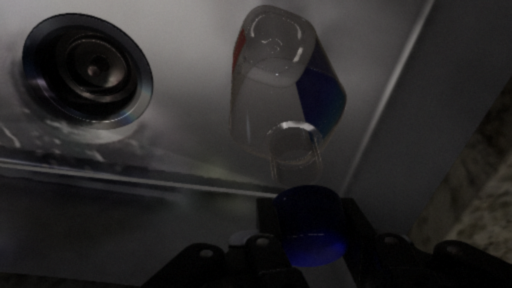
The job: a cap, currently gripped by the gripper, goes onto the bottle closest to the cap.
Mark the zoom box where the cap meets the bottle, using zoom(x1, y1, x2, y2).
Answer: zoom(190, 70, 370, 250)
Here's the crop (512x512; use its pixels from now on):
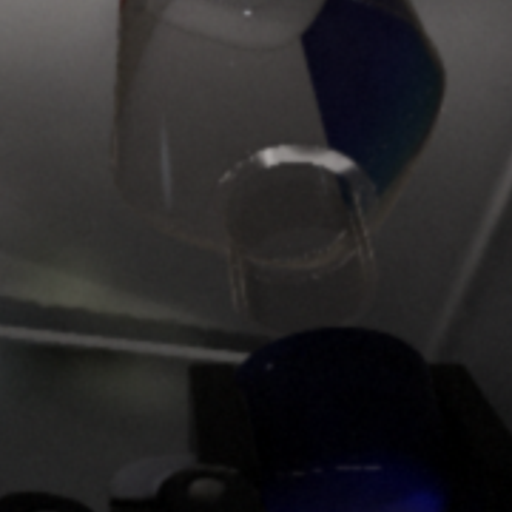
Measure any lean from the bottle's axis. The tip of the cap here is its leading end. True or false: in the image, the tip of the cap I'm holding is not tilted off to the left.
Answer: True
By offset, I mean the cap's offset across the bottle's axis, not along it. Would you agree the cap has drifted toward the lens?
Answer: No
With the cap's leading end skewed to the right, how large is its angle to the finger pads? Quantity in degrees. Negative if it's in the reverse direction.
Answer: 1
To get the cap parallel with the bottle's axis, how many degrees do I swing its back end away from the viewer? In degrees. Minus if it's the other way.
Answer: -10
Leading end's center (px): (328, 388)
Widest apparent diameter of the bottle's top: 148 px
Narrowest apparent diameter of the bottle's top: 113 px
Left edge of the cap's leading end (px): (229, 401)
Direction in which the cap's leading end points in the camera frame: [-0.02, -0.72, 0.70]
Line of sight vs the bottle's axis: 40 degrees
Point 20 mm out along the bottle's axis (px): (319, 368)
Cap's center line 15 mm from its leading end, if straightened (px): (343, 462)
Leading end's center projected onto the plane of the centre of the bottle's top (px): (310, 294)
